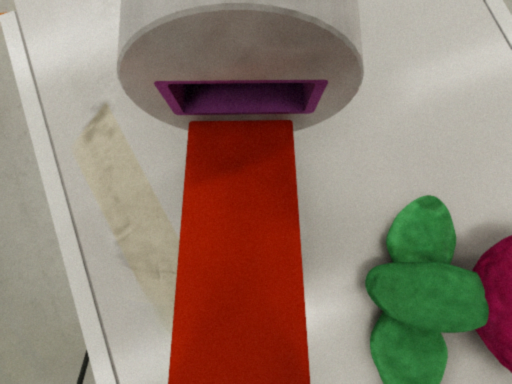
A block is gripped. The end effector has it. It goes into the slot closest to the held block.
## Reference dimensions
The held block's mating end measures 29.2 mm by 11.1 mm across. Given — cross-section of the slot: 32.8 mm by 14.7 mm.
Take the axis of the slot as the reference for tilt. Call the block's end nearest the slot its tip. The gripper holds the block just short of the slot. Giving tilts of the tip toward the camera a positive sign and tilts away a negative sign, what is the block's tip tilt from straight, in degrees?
-10.8°
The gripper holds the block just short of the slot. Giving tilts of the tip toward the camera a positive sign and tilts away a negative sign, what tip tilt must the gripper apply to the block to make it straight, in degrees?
+10.8°
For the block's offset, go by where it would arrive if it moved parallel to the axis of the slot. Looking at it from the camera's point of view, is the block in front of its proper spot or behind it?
behind
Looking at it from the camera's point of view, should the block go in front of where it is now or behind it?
front
